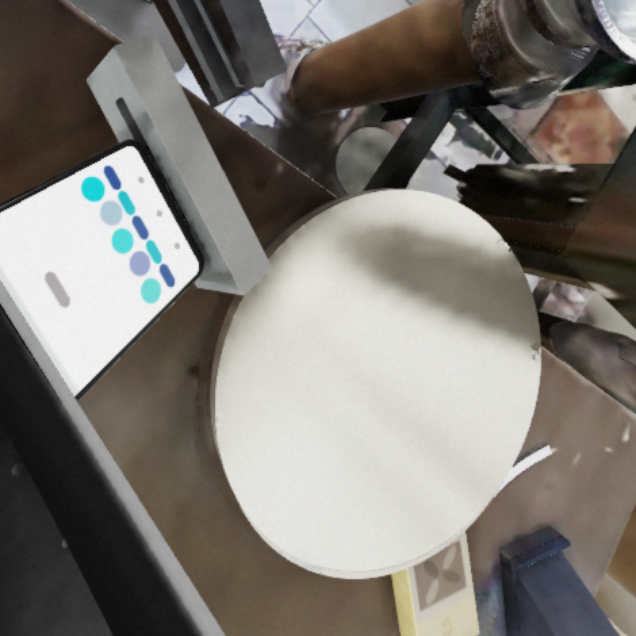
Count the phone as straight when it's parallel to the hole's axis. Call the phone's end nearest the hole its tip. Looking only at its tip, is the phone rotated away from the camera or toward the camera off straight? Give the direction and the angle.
Away from the camera, 8°
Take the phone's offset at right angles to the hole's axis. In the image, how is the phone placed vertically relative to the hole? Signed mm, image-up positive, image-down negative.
-20.2 mm
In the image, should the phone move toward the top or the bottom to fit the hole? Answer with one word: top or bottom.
top
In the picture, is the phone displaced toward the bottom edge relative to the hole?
Yes
